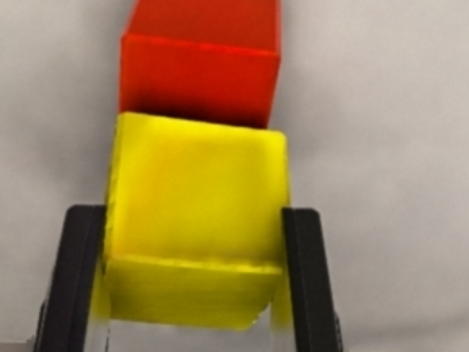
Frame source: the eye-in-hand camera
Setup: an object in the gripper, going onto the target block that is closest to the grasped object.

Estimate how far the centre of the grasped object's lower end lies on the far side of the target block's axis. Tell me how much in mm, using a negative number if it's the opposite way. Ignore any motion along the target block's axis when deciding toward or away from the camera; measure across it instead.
9.2
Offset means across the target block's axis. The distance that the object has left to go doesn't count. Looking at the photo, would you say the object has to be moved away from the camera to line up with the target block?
No
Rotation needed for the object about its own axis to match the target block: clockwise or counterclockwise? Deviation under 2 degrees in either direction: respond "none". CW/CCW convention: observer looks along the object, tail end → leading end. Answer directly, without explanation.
Counterclockwise
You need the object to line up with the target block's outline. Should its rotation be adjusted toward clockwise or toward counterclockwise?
It should be adjusted toward counterclockwise.
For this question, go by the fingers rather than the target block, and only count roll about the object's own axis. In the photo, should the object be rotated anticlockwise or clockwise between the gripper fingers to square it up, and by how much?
It should be rotated 10° anticlockwise between the fingers.
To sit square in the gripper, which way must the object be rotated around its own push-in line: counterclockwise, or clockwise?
It must be rotated counterclockwise, by 10 degrees.
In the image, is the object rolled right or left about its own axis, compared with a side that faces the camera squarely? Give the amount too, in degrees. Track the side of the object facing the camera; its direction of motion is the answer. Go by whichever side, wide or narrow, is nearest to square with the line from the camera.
10 degrees right
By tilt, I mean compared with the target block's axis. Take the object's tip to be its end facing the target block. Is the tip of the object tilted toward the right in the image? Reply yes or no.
no
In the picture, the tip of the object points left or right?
left
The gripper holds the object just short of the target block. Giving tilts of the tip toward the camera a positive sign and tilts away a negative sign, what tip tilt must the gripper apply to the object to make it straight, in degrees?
-14°
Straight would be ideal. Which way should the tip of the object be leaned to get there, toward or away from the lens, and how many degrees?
Away from the lens, 14°
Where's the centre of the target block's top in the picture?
(193, 108)
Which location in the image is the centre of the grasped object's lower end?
(189, 164)
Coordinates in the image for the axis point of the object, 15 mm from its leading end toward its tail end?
(187, 234)
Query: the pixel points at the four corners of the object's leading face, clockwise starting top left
(119, 107), (288, 129), (245, 208), (103, 191)
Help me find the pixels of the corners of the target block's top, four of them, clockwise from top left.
(118, 34), (282, 55), (260, 173), (116, 154)
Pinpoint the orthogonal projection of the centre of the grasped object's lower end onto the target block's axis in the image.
(190, 127)
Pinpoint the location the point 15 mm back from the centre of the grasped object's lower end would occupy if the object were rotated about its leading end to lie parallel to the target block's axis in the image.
(179, 222)
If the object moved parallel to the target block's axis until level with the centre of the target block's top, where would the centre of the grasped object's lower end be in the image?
(192, 144)
